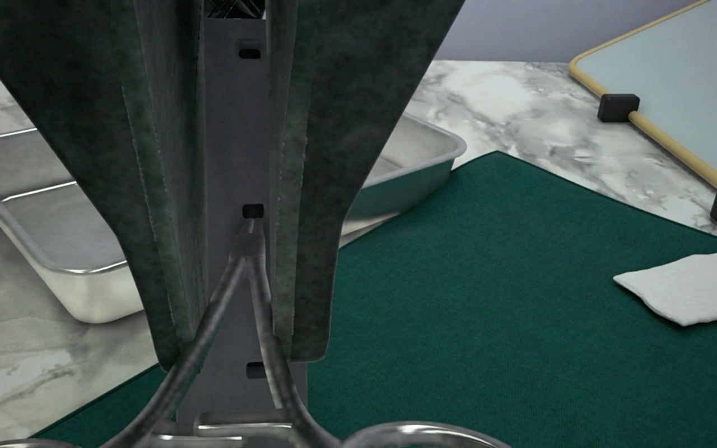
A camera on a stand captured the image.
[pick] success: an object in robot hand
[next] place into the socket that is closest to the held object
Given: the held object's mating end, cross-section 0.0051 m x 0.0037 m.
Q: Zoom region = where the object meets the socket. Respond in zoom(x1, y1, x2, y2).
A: zoom(200, 180, 300, 280)
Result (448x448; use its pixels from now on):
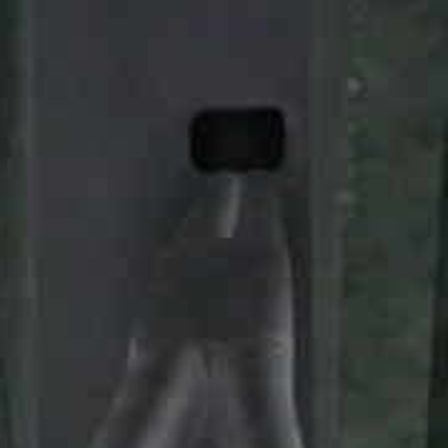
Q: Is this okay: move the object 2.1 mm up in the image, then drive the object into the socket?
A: Not yet. Tilt the object's rear end 3° right and 10° up in the image, pivoting on its leading end. Then make that move, and push it straight in.
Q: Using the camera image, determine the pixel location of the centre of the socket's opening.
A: (239, 145)
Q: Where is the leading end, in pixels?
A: (241, 187)
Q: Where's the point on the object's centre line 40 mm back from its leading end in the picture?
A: (203, 403)
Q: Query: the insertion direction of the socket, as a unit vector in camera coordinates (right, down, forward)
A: [-0.16, -0.06, 0.99]
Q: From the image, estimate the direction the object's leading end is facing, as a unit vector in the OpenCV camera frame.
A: [-0.10, -0.24, 0.97]
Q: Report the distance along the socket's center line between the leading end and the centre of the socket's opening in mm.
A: Can't tell exactly when looking along the axis: about 0 to 13 mm. A side view would help.
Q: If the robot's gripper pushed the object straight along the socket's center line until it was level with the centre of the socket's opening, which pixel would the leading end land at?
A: (240, 183)
